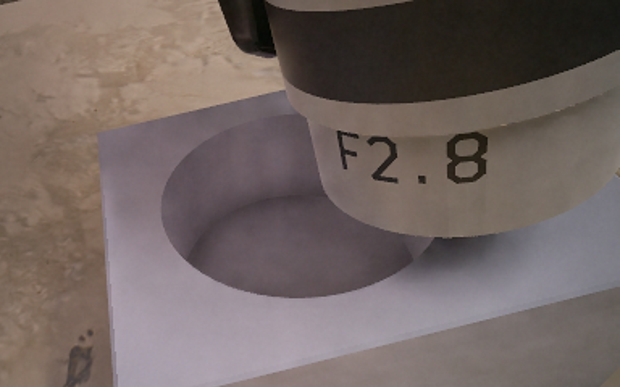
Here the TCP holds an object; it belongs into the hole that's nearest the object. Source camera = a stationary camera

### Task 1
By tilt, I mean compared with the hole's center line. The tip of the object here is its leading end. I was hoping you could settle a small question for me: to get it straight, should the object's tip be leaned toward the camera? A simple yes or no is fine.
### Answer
No
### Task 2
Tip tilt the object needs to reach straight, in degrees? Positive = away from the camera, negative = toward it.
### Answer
+2.5°
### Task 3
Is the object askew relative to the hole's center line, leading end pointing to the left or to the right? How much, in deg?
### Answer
right, 12.7°
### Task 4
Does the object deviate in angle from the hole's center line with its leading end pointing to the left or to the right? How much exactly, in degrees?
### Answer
right, 12.7°
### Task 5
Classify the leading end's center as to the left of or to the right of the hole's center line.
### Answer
right
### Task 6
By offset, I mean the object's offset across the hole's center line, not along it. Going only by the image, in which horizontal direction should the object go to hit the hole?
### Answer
Leftward
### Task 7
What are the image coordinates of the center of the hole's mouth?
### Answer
[294, 188]
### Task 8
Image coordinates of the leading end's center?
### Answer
[452, 150]
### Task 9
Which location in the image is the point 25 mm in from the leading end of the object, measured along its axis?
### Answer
[451, 13]
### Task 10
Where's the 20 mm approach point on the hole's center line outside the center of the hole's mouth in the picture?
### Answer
[294, 106]
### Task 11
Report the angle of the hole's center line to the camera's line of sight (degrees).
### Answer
49.8°
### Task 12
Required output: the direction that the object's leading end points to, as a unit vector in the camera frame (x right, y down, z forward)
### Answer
[0.33, 0.71, 0.62]
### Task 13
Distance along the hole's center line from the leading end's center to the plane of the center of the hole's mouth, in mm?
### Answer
10.3 mm
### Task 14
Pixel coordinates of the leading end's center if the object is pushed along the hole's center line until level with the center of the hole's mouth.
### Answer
[440, 192]
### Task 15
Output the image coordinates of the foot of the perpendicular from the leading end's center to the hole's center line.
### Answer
[294, 149]
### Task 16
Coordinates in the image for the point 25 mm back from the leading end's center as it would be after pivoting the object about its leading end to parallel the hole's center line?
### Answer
[493, 11]
